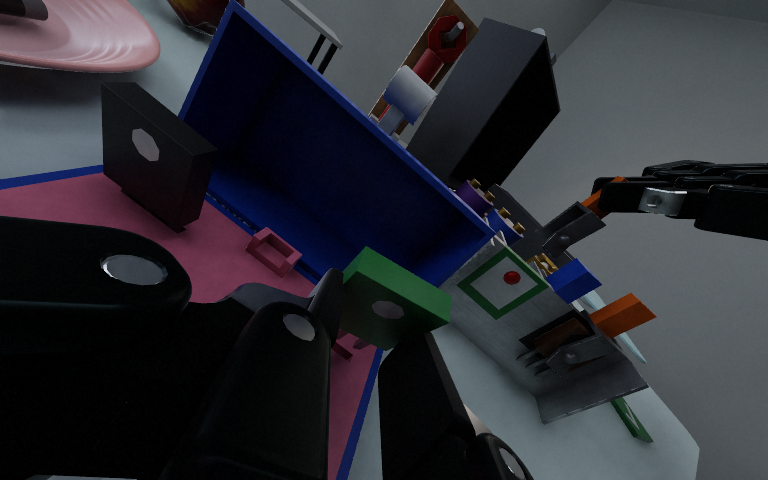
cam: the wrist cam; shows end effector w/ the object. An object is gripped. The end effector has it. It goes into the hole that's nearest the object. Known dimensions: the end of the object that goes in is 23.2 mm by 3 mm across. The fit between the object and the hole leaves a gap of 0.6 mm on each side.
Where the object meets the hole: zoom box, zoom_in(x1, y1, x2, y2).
zoom_in(290, 230, 470, 410)
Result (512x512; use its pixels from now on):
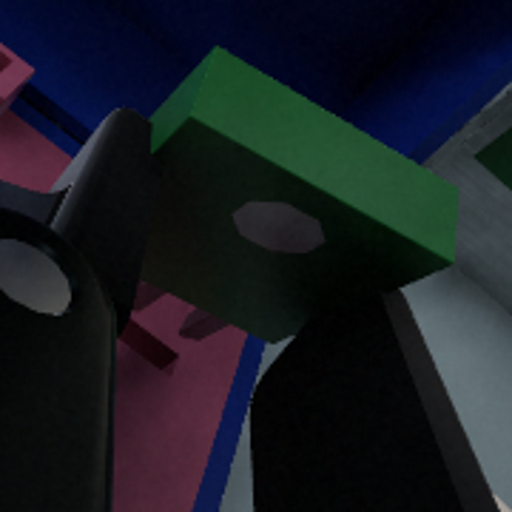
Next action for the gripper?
Tilt the object's rear end 3 degrees up in the image and 15 degrees farther from the camera, pivoting on its leading end. Turn it 11 degrees clockwise, as seen from its rear end. Shift the object 0.6 mm closer to the camera. Then guide it straight in.
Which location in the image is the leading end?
[123, 305]
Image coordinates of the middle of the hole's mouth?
[109, 317]
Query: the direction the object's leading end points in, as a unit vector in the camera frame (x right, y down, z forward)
[-0.51, 0.52, 0.69]
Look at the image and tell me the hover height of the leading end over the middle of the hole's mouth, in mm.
3.2 mm
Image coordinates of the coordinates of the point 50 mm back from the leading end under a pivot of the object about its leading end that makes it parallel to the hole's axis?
[349, 97]
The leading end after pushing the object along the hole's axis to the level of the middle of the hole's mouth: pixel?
[112, 315]
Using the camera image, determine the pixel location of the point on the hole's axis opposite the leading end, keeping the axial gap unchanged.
[120, 307]
